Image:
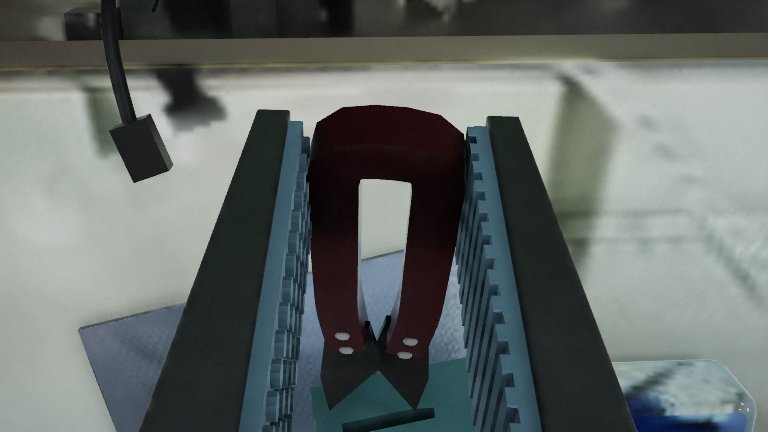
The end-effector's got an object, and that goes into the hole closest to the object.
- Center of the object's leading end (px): (372, 408)
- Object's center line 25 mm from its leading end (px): (375, 369)
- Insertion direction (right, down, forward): [0.04, 0.59, 0.80]
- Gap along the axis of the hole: 13.7 mm
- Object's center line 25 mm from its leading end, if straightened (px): (367, 365)
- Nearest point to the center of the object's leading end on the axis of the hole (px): (386, 400)
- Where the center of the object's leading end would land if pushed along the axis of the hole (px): (375, 428)
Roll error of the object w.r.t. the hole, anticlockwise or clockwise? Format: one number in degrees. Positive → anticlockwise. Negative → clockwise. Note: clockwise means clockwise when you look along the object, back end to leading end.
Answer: -10
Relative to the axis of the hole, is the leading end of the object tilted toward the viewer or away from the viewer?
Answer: Away
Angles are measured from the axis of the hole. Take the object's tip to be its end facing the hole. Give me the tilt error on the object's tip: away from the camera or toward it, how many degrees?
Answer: Away from the camera, 3°
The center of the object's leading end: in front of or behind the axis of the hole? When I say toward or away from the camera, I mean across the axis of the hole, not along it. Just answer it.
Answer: In front
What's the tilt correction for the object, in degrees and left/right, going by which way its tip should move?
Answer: 4° right
